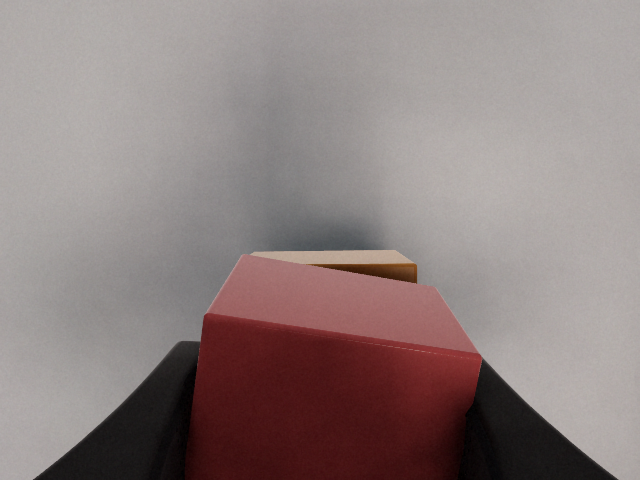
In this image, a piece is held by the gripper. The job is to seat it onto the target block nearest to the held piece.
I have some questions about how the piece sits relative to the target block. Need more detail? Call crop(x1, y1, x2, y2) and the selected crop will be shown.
crop(70, 90, 460, 480)
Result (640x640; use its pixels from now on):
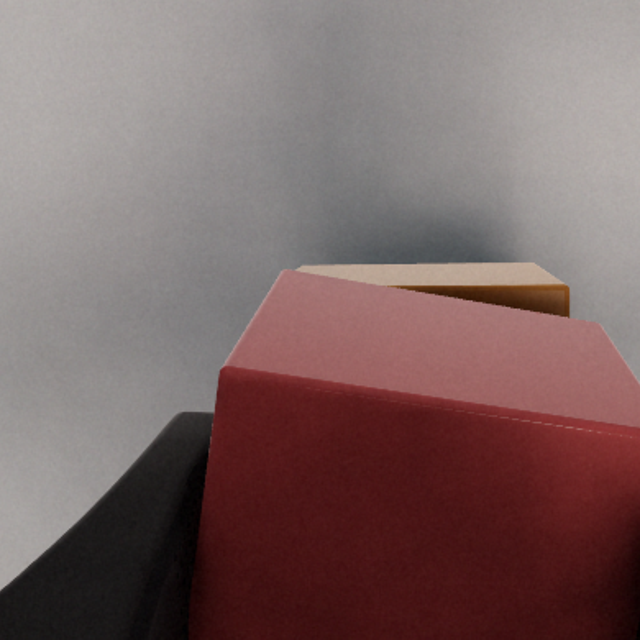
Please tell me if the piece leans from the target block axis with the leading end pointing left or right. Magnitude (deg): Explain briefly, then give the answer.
Leading end at [417, 447]
30 mm back along its center line: [417, 558]
If it were straight, that would be at [419, 522]
The difference has a component of 2.4 px left
At about 10.17 px/mm, that's 2.4 / 10.17 = 0.2 mm
Its back end leans asin(0.2 / 30) = 0° that way
So: 0°
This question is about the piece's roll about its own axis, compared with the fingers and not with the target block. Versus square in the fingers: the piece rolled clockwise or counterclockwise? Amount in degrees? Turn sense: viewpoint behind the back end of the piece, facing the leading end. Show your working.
Across its leading end, its midline runs from [259, 424] to [574, 470]
Square in the fingers, that would run from [258, 444] to [577, 450]
So it's rolled about 8° clockwise
So: 8° clockwise
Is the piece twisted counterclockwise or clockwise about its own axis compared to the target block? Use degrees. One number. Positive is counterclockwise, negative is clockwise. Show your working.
Across its leading end, its midline runs from [259, 424] to [574, 470]
Matched to the target block, that would run from [258, 448] to [577, 446]
So it's rolled about 9° clockwise
So: -9
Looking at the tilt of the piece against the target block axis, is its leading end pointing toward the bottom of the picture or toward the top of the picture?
up
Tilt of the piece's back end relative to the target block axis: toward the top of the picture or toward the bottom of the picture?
down
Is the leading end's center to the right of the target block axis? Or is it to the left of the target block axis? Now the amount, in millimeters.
0.5 mm left
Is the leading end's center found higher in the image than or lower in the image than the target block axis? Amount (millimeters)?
0.4 mm higher
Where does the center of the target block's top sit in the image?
[420, 434]
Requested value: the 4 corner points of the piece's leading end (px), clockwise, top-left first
[279, 267], [603, 316], [546, 615], [239, 571]
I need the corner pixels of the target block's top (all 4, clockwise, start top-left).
[266, 285], [572, 283], [572, 582], [271, 584]
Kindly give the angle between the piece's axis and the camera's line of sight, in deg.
21
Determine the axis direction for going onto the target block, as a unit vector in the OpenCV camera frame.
[0.00, -0.06, 1.00]
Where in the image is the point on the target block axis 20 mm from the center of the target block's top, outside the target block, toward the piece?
[422, 475]
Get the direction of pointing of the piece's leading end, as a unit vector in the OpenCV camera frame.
[0.01, -0.18, 0.98]
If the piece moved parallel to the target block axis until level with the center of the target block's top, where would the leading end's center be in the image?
[417, 432]
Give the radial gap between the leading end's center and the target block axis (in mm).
0.6
